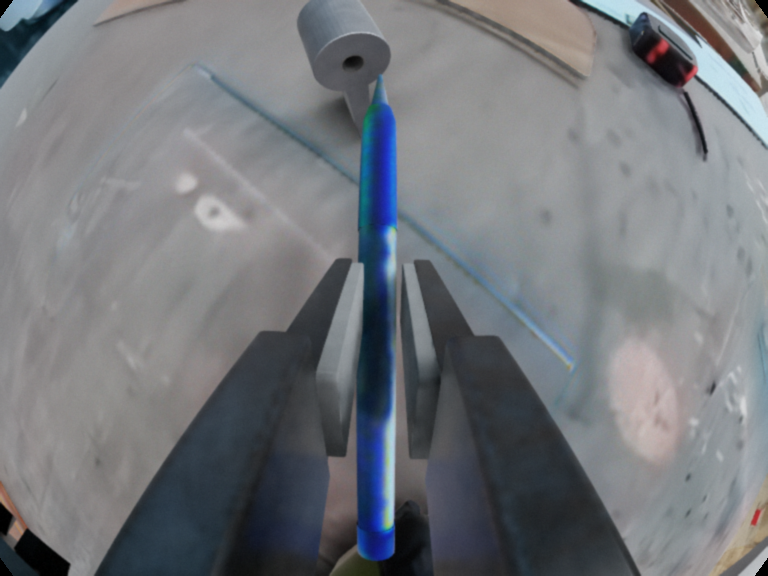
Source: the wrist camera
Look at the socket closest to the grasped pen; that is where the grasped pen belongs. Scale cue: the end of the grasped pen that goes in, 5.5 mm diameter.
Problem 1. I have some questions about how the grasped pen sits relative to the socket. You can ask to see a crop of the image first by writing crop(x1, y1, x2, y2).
crop(330, 10, 440, 120)
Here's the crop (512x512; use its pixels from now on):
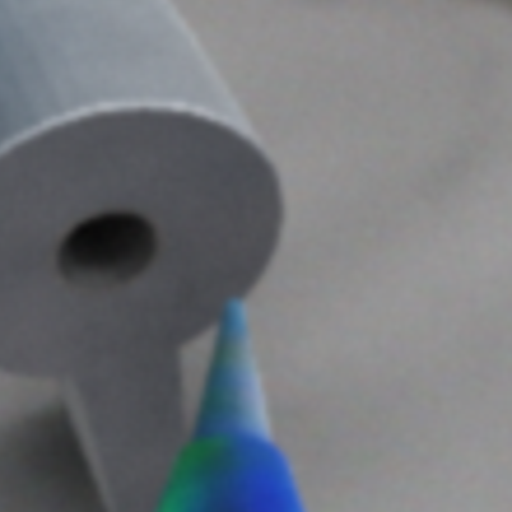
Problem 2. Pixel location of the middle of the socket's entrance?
(107, 251)
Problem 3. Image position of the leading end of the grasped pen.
(233, 305)
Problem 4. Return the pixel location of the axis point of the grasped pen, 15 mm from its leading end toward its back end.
(231, 437)
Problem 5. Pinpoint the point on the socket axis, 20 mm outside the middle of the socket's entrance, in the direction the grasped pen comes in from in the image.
(181, 409)
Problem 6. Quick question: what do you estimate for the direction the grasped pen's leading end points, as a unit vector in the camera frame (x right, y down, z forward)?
[0.01, -0.99, 0.15]
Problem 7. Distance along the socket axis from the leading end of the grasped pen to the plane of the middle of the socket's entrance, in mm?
8.3 mm
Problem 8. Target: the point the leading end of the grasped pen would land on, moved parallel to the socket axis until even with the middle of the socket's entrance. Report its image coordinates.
(201, 245)
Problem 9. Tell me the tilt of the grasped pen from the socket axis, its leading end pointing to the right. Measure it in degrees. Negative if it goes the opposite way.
+18
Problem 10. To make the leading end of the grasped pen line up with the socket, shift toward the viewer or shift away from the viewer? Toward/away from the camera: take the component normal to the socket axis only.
Toward
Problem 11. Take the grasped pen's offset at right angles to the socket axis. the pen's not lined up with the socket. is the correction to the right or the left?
to the left
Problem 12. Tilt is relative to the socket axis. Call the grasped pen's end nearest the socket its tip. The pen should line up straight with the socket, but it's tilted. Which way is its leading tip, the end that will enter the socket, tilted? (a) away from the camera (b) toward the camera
a
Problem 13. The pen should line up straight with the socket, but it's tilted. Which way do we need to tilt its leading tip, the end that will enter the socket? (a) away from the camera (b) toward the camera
b
